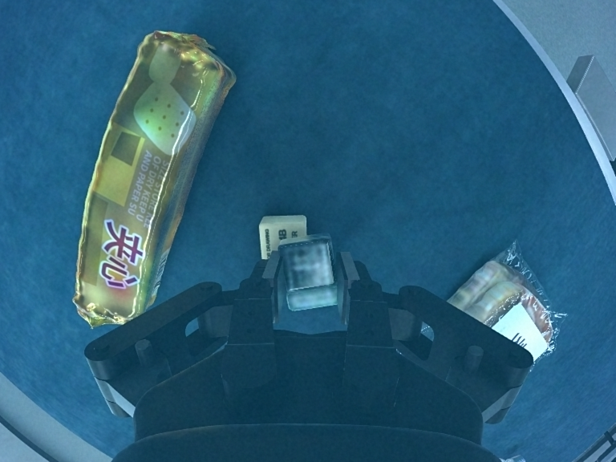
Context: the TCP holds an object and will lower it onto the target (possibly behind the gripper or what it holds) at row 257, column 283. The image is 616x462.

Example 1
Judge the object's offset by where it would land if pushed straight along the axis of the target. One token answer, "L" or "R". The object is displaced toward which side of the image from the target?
R
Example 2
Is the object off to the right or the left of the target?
It's off to the right.
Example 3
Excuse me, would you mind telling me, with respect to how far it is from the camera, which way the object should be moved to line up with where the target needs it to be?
Nearer the camera
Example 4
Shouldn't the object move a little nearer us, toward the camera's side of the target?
Yes
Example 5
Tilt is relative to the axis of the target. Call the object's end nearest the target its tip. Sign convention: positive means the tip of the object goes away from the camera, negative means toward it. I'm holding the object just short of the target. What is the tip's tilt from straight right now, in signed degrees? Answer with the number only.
9
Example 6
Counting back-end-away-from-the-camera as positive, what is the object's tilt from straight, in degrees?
-9 degrees
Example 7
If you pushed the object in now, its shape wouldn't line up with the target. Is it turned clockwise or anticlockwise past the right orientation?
It's turned anticlockwise past it.
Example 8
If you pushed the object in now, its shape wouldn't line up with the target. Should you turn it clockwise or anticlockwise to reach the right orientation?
Turn it clockwise.
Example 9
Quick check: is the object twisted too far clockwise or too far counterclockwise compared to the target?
counterclockwise
